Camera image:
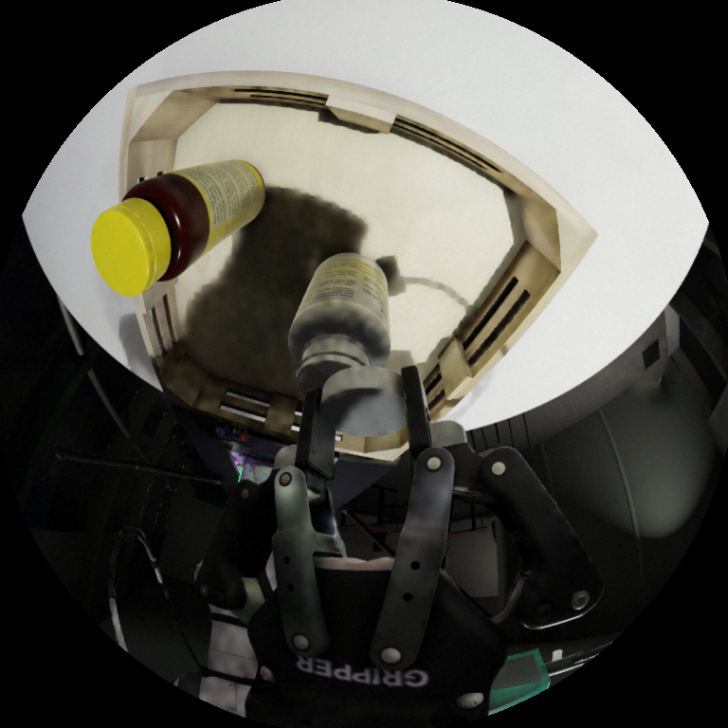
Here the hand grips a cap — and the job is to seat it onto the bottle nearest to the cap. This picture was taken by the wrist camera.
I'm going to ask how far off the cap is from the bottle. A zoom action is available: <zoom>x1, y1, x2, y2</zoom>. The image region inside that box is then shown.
<zoom>260, 260, 510, 510</zoom>
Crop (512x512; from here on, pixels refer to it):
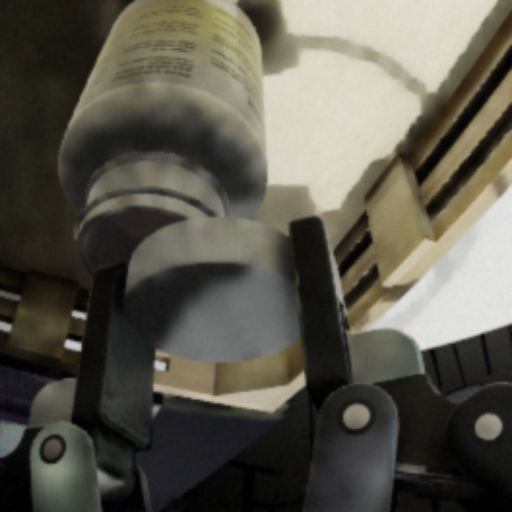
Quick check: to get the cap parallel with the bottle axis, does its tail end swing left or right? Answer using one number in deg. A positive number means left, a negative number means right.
1.2
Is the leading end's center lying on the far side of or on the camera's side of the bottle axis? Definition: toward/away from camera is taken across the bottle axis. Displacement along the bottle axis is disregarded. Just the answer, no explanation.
Camera's side
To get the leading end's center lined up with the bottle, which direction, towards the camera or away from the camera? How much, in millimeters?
3 mm away
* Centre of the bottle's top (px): (148, 258)
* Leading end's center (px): (219, 278)
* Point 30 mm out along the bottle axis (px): (130, 373)
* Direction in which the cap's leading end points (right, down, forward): [0.03, -0.72, 0.69]
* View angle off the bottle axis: 51.5°
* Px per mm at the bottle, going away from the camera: 2.7
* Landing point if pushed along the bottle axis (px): (220, 257)
